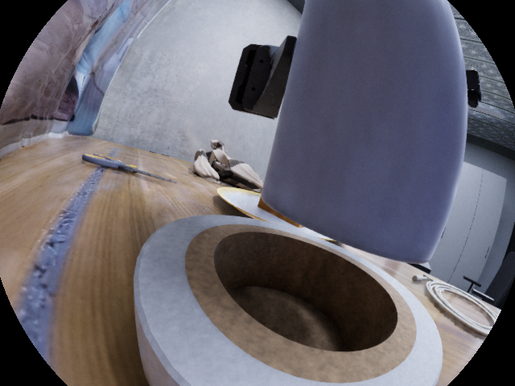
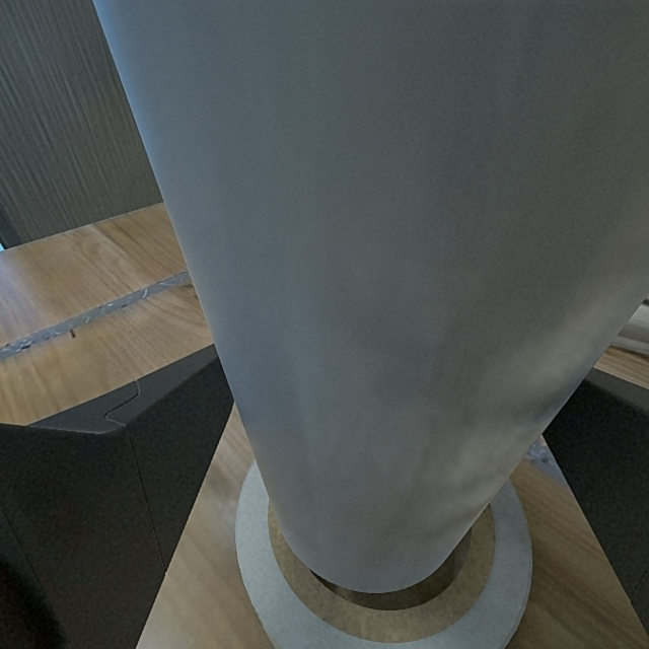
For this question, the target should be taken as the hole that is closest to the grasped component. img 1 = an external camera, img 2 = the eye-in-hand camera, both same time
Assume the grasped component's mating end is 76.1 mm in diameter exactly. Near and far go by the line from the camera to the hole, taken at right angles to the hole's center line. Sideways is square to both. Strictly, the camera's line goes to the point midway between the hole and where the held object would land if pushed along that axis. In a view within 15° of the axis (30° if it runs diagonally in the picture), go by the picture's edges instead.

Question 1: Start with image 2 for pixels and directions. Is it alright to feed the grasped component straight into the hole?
Not yet. Shift the grasped component 0.0055 m right and 0.0051 m farther from the camera. Then slide it straight in.
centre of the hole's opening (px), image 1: (313, 273)
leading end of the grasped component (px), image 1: (346, 224)
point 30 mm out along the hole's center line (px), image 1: (343, 201)
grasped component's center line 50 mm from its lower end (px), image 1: (376, 108)
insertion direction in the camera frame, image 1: [-0.31, 0.94, 0.12]
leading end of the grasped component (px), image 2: (365, 485)
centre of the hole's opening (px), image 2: (378, 502)
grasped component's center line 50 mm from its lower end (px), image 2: (376, 402)
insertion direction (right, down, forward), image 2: [0.03, 0.78, 0.63]
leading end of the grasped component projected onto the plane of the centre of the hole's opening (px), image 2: (363, 511)
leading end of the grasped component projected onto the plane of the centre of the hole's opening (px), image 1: (325, 272)
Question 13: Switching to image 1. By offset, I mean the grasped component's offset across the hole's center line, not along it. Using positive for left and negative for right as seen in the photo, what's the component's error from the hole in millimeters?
-4.2 mm
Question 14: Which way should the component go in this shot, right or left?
It should go left.
